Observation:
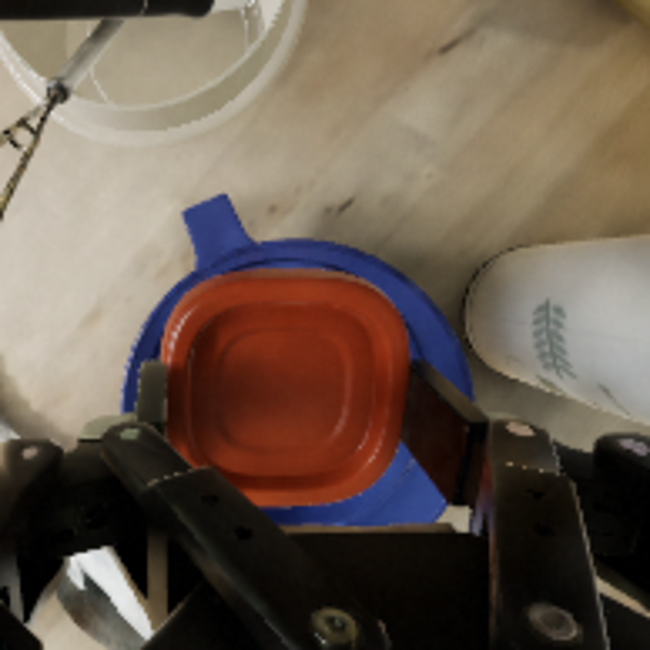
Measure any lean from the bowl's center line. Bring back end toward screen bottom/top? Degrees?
Toward screen top, 12°
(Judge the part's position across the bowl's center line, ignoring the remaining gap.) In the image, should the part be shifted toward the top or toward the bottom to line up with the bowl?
Toward the bottom
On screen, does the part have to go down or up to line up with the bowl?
Down
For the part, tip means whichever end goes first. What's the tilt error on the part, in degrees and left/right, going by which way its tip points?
6° left
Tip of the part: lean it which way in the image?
Right
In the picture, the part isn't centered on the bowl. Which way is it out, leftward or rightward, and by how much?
Leftward, 5 mm
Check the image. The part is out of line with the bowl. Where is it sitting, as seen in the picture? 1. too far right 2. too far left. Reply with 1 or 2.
2
